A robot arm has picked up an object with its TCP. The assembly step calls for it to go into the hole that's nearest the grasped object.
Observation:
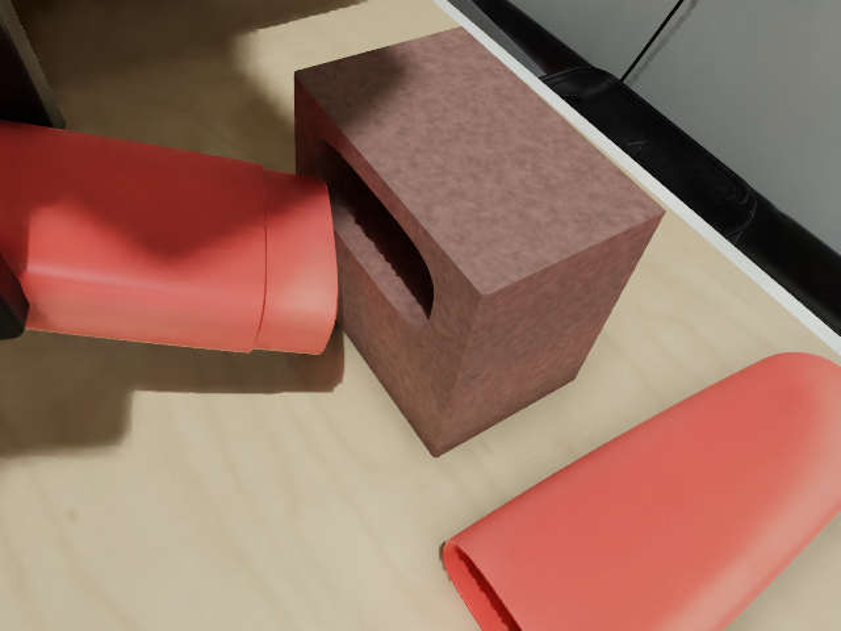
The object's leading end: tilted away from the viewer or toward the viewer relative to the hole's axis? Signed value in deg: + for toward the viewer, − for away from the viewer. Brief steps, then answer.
If it were straight, the object would be seen about 71° from end-on
It's seen about 77° from end-on
Its rear end leans 77 - 71 = 6° away from the viewer, so its leading end points toward the viewer
=> 6
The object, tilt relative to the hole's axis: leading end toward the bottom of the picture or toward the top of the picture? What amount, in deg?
Down, 29°
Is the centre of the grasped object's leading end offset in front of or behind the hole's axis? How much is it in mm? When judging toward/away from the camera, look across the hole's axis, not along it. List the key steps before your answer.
Leading end at (322, 263), hole at (368, 232)
Gap along the axis ≈ 9.2 mm
Pushed straight in, it lands at (361, 247)
Its miss has a component of 12.0 px away from the viewer
Scale that way ≈ 1.89 px/mm
Offset = 12.0 / 1.89 = 6.3 mm
=> Behind, 6.3 mm
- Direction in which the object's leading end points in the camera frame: [0.93, 0.11, 0.36]
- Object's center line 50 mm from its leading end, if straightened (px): (73, 362)
